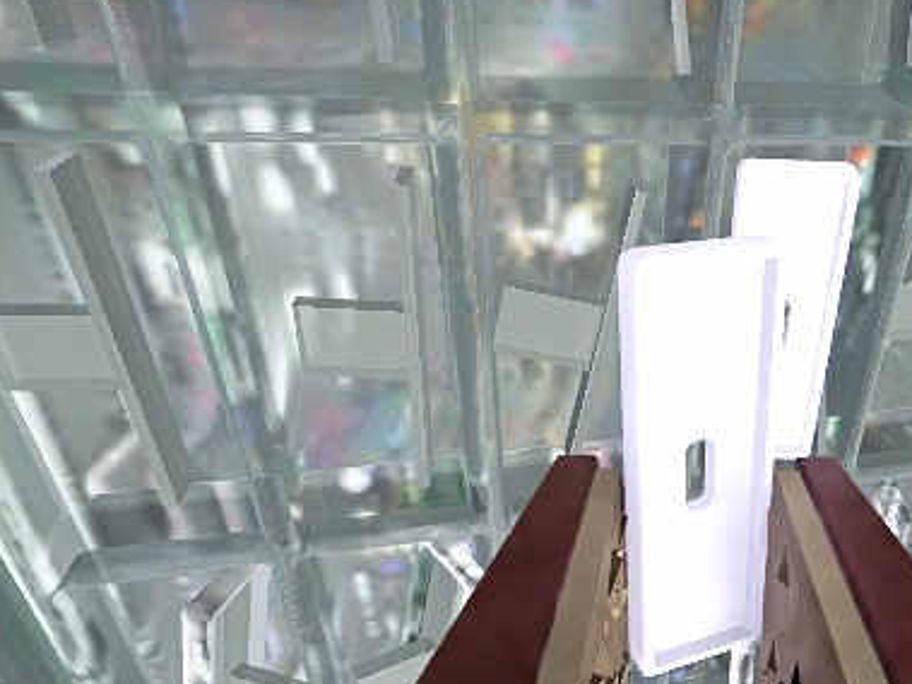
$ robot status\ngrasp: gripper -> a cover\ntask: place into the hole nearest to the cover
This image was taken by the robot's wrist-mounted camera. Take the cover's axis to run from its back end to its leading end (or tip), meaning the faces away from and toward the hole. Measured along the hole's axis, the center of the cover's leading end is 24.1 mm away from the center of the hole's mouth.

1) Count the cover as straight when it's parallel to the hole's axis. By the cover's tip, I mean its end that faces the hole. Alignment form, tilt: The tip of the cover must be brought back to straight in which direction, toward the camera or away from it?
The tip must be brought back 4° toward the camera.
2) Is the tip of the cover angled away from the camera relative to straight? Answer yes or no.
yes
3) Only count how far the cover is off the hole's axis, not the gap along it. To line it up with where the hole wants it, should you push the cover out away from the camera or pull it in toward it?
Push out
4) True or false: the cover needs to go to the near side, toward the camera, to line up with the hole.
False
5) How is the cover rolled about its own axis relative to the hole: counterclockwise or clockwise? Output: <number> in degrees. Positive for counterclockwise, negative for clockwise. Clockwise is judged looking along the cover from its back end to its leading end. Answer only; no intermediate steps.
1
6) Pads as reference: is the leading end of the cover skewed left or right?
left
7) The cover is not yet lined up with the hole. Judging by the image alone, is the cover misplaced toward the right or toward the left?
Toward the right
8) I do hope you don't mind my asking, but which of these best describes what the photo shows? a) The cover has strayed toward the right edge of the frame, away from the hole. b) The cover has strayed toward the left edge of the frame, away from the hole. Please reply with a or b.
a
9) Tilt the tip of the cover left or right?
Right
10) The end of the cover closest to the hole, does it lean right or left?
It leans left.
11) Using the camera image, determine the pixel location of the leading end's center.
(690, 466)
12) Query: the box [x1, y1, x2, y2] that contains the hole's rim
[475, 143, 711, 517]
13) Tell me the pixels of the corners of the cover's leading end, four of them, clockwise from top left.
(614, 248), (767, 231), (744, 620), (628, 658)
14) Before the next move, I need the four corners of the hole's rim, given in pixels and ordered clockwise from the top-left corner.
(475, 143), (711, 144), (676, 495), (501, 517)
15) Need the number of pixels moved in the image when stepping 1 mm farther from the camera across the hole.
8.4
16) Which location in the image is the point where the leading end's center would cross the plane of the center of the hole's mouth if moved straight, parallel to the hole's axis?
(619, 330)
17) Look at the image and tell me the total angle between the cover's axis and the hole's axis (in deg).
12°
